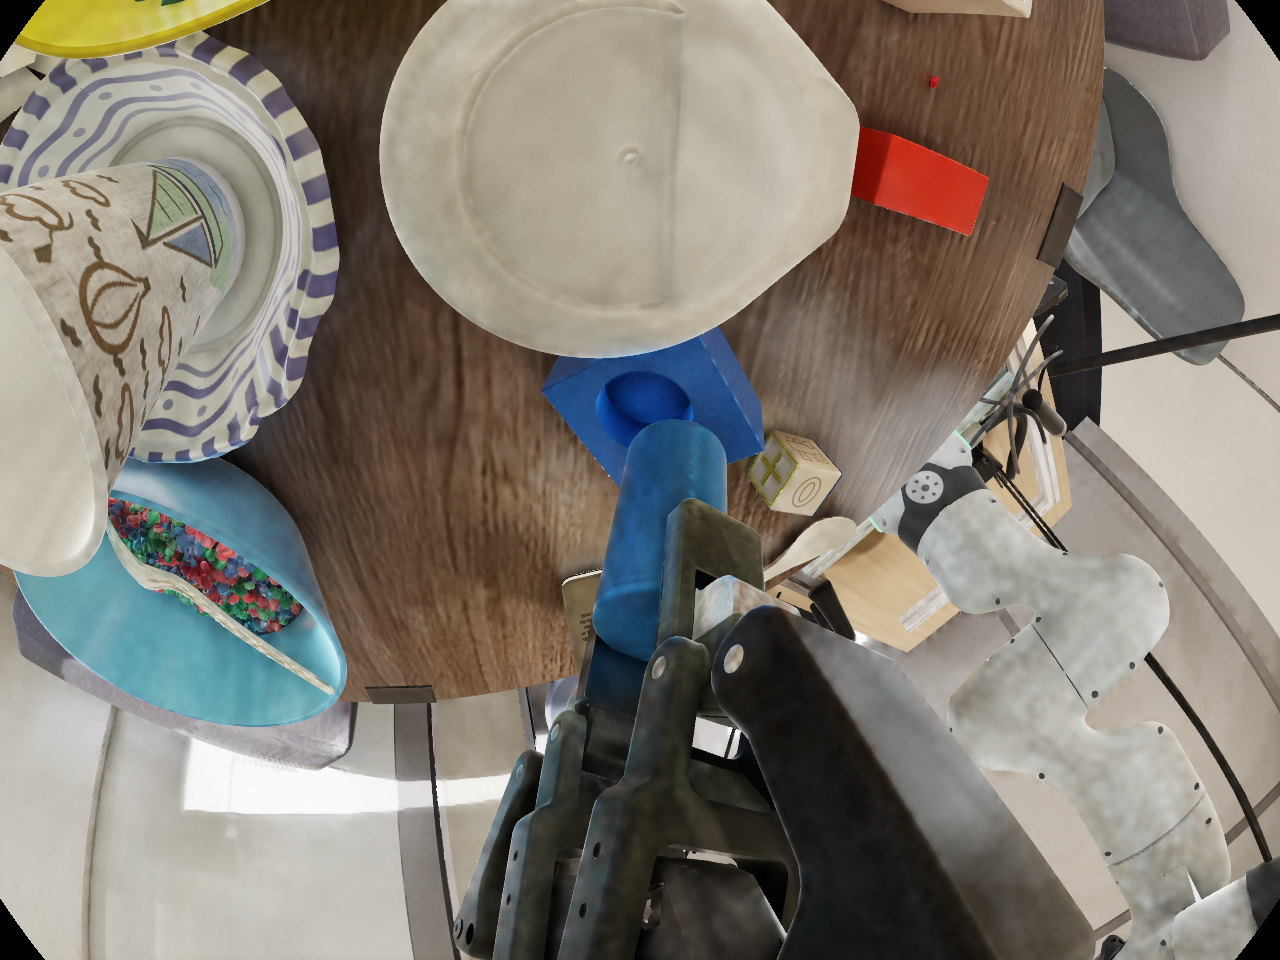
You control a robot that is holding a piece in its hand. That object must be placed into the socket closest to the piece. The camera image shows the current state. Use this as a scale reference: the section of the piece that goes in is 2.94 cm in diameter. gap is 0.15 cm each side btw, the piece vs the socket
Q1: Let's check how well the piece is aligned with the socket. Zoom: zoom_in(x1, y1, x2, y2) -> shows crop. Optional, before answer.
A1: zoom_in(530, 270, 870, 610)
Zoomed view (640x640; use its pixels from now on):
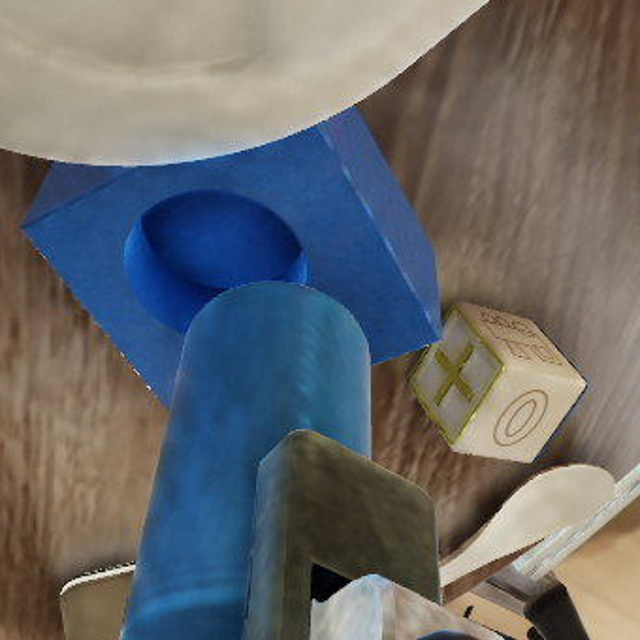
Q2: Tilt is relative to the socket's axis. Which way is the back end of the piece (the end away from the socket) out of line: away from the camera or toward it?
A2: Toward it
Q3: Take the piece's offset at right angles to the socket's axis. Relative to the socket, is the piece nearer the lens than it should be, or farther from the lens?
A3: Nearer
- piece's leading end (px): (276, 356)
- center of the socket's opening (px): (214, 269)
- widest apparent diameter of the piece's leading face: 186 px
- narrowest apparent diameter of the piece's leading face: 147 px
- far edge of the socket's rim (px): (205, 339)
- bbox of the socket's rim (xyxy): [123, 190, 306, 340]
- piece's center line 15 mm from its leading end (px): (270, 419)
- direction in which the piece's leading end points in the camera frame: [0.12, -0.64, 0.76]
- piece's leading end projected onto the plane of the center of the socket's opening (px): (285, 272)
